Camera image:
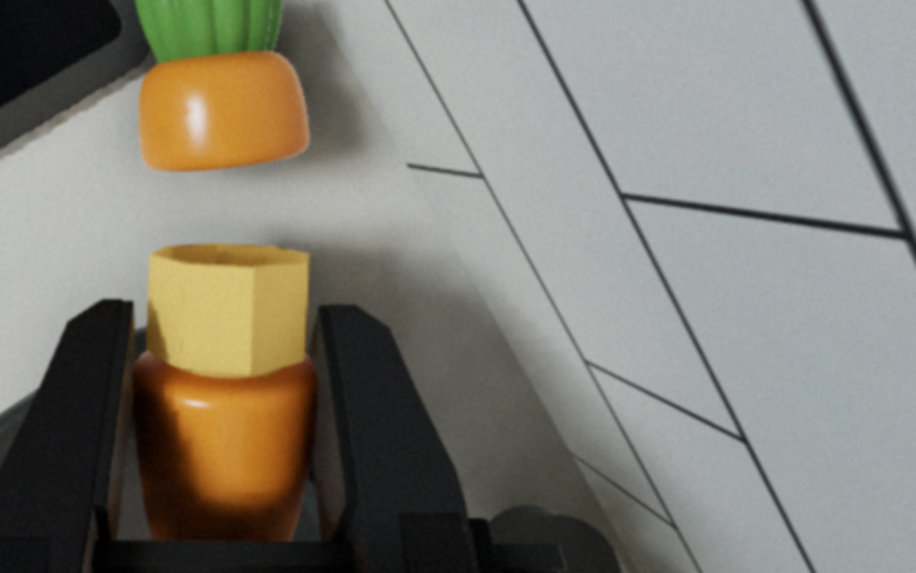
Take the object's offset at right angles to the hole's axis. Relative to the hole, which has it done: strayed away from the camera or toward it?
toward

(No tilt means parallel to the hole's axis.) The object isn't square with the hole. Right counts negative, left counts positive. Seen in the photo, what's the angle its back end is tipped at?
9°

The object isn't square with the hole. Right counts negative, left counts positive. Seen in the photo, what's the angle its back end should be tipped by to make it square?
-9°

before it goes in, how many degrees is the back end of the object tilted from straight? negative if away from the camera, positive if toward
+5°

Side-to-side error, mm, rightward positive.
-1.2 mm

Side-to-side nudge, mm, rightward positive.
1.2 mm
